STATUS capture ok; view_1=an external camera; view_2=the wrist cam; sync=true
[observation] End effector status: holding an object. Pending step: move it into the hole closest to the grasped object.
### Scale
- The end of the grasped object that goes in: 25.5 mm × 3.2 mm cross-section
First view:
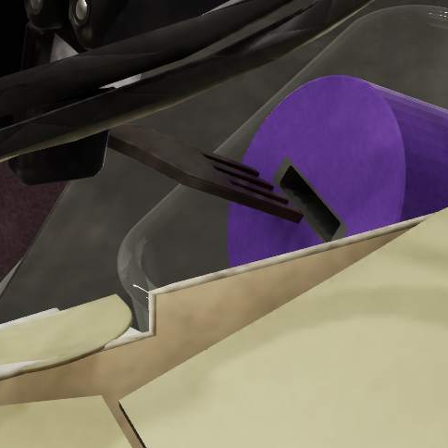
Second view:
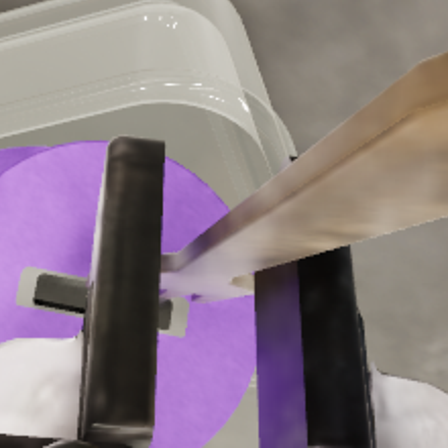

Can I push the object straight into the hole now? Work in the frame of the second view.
Not yet. Tilt the object's tail end 5° to the right and 4° toward the top of the picture, pivoting on its leading end. Turn it 3° clockwise, as seen from its tail end. Move the object 7.9 mm to the left and 2.3 mm toward the bottom of the picture. Then push it straight in.
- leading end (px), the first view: (276,195)
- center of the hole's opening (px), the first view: (308,203)
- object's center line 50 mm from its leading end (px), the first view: (136,146)
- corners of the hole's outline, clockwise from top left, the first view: (290,164), (341,223), (328,244), (278,184)
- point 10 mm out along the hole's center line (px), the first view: (280,195)
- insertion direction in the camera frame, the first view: [0.80, 0.15, 0.59]
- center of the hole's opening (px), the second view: (103,301)
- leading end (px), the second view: (146,288)
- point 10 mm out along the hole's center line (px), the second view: (113,295)
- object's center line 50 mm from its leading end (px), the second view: (188,269)
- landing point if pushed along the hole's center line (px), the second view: (141,291)
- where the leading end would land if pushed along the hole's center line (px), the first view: (289,199)
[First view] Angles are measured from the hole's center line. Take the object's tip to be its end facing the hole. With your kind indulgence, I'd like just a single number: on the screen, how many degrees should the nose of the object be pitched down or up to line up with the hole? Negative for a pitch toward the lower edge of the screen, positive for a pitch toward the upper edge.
+3°
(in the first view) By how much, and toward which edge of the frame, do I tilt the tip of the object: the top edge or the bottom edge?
3° toward the top edge
